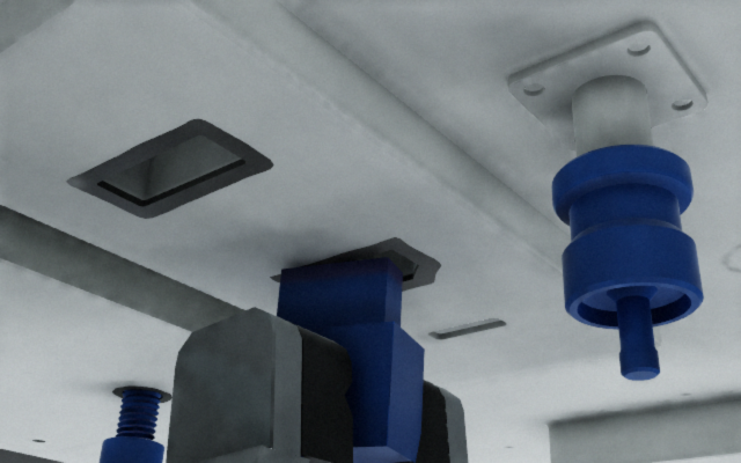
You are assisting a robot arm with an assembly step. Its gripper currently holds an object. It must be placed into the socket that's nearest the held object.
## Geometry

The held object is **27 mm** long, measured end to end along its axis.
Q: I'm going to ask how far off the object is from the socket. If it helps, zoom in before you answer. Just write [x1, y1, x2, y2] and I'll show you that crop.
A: [240, 160, 490, 410]
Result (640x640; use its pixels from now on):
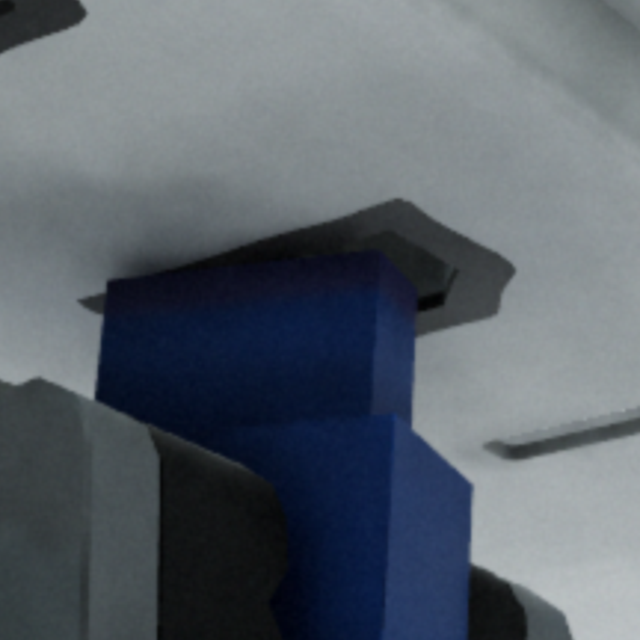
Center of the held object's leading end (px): (268, 291)
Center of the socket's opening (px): (315, 298)
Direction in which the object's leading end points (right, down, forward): [0.06, -0.90, 0.43]
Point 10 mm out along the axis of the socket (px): (308, 461)
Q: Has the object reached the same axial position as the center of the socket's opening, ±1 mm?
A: Yes
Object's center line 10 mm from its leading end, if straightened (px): (259, 456)
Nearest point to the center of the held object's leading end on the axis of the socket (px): (314, 307)
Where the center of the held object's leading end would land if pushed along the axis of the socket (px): (268, 281)
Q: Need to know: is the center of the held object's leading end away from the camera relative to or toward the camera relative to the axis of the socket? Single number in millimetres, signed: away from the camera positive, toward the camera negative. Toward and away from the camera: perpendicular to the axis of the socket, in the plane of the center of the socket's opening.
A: -2
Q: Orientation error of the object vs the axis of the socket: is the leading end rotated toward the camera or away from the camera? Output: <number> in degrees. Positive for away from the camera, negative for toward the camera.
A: -2
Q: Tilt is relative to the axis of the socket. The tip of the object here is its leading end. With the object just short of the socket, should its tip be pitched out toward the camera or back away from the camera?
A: Back away from the camera
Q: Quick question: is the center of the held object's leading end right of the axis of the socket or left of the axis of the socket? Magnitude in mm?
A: Left, 3 mm
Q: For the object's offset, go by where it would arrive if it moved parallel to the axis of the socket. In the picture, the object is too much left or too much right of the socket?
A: Too much left
